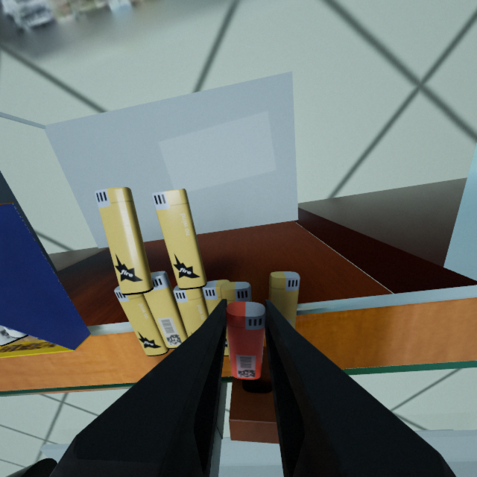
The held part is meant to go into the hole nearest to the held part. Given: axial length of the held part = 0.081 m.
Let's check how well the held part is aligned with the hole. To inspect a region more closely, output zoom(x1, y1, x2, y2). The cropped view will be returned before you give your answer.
zoom(190, 260, 340, 410)
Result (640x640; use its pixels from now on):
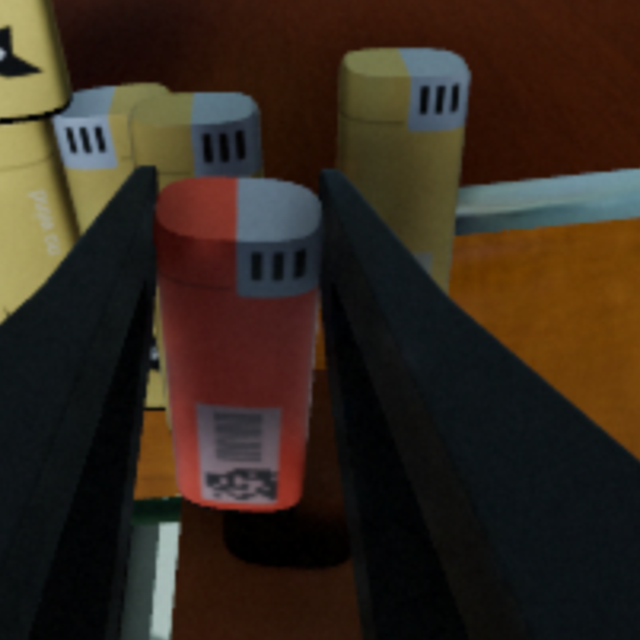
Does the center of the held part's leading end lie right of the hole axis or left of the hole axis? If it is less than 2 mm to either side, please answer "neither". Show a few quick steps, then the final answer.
Leading end at [239, 478], hole at [288, 530]
Gap along the axis ≈ 10.0 mm
Pushed straight in, it lands at [240, 512]
Its miss has a component of 47.2 px left
Scale that way ≈ 5.0 px/mm
Offset = 47.2 / 5.0 = 9.4 mm
Answer: left
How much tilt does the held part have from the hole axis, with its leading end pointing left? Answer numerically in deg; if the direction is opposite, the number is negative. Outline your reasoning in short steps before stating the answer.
Leading end at [239, 478]
50 mm back along its center line: [238, 332]
If it were straight, that would be at [232, 283]
The difference has a component of 6.7 px right
At about 5.9 px/mm, that's 6.7 / 5.9 = 1.1 mm
Its rear end leans asin(1.1 / 50) = 1° that way, so its leading end points left
Answer: 1
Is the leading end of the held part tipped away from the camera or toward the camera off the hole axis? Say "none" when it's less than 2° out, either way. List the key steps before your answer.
Leading end at [239, 478]
50 mm back along its center line: [238, 332]
If it were straight, that would be at [232, 283]
The difference has a component of 45.4 px toward the camera
At about 5.11 px/mm, that's 45.4 / 5.11 = 8.9 mm
Its rear end leans asin(8.9 / 50) = 10° that way, so its leading end points away from the camera
Answer: away
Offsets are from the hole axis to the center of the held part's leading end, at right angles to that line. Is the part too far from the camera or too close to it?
Too far from the camera, by 2.7 mm.
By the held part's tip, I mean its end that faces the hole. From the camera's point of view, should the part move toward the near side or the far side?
Toward the near side.
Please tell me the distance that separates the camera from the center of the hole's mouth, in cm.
18.5 cm
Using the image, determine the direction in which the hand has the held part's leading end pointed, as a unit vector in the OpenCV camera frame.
[0.03, 0.88, 0.48]
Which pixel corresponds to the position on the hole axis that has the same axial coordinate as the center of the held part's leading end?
[288, 495]
